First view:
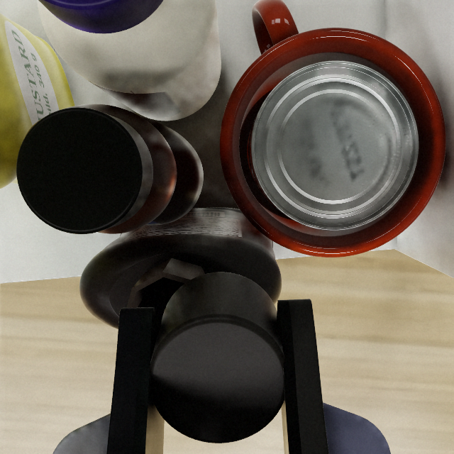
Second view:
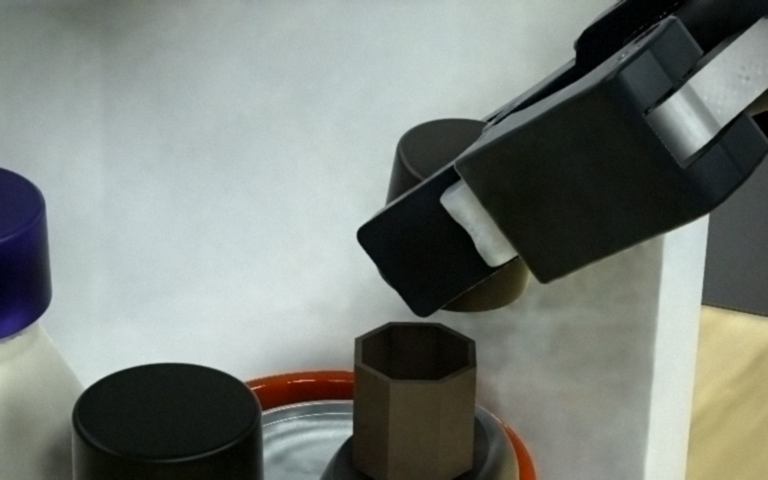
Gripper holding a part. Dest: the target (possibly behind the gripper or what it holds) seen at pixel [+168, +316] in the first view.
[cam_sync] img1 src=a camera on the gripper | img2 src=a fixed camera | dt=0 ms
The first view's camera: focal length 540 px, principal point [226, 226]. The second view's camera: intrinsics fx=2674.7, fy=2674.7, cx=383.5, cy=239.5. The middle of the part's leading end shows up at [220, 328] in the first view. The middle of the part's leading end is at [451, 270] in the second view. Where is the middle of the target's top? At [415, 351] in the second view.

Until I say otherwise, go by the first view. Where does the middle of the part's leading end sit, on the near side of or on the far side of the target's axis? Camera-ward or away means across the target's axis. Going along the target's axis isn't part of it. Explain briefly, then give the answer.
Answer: The first view: leading end at [220, 328], target at [168, 316]
The second view: leading end at [451, 270], target at [415, 351]
Let g be the gap along the axis, d the offset away from the first view's camera, and s the offset to the right in the first view
s ≈ 14.1 mm
In the first view it looks -2.3 mm out along the axis: 0.28 g + 0.95 d - 0.16 s = -2.3
In the second view it looks 16.1 mm out along the axis: 0.86 g - 0.33 d + 0.38 s = 16.1
Solving: g = 11.2 mm, d = -3.3 mm
So: near side
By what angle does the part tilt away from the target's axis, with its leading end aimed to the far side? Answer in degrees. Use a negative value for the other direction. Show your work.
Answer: If it were straight, the part would be seen about 16° from end-on
It's seen about 24° from end-on
Its rear end leans 24 - 16 = 8° to the far side, so its leading end points to the near side
So: -8
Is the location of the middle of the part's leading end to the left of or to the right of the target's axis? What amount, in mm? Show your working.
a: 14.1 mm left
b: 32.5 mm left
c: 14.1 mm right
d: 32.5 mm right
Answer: Leading end at [220, 328], target at [168, 316]
Gap along the axis ≈ 11.1 mm
Pushed straight on, it lands at [221, 316]
Its miss has a component of 51.1 px right
Scale that way ≈ 3.63 px/mm
Offset = 51.1 / 3.63 = 14.1 mm
So: c
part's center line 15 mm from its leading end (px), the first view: [219, 355]
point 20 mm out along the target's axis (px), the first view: [159, 339]
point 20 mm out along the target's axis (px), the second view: [417, 260]
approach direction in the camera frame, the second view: [-0.02, 0.88, 0.47]
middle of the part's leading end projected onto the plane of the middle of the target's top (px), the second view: [449, 319]
